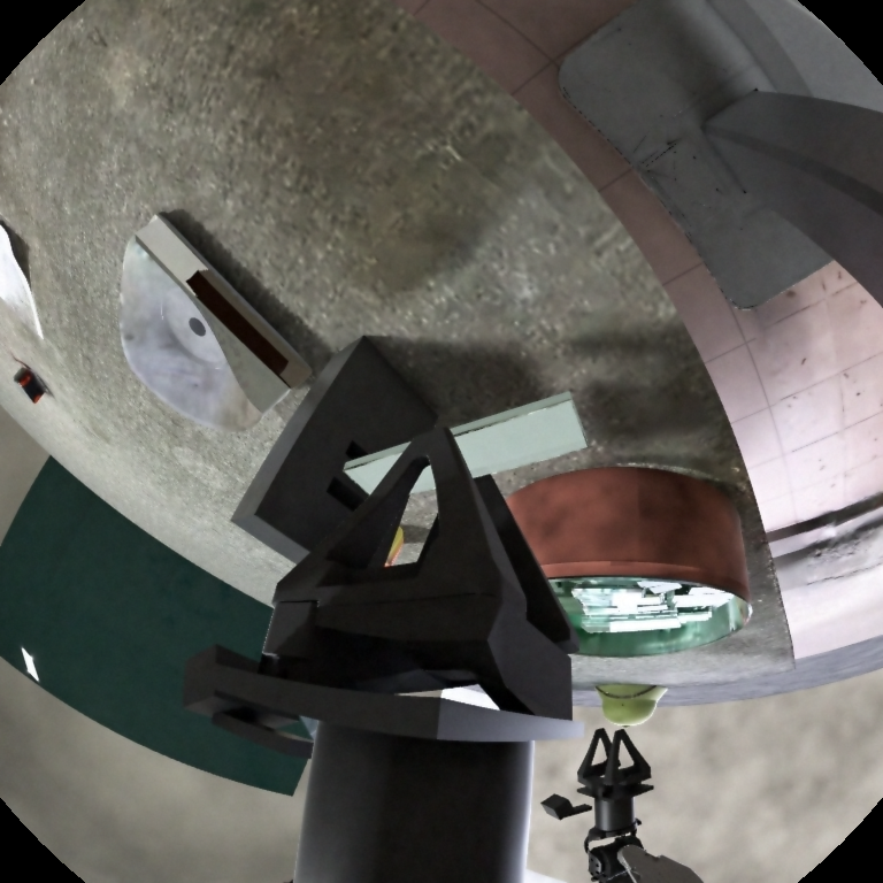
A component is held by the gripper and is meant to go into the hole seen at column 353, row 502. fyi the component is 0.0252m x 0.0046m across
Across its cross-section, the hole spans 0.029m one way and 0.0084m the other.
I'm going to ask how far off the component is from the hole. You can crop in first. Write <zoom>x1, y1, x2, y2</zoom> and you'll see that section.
<zoom>260, 360, 550, 650</zoom>
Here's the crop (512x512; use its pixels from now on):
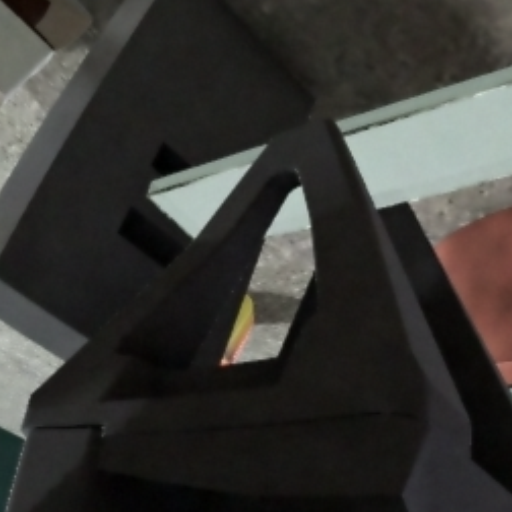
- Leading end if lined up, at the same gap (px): (179, 248)
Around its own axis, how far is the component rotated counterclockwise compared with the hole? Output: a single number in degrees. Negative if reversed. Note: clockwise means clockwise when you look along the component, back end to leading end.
2
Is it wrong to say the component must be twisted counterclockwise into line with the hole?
Yes
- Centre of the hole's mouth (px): (165, 251)
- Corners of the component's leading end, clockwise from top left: (150, 181), (210, 237), (207, 252), (146, 196)
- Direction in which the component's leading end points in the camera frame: [-0.87, 0.27, 0.41]
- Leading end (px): (180, 218)
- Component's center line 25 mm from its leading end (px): (262, 195)
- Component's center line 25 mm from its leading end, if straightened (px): (248, 199)
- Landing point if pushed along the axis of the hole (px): (166, 221)
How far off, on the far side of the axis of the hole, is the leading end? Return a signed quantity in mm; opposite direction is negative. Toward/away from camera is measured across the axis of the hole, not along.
2.5
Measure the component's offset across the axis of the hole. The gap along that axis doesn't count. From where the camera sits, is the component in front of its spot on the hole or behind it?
behind
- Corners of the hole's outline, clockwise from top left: (130, 205), (210, 267), (199, 294), (117, 232)
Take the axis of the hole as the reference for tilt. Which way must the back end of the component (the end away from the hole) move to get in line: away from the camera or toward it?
Toward it
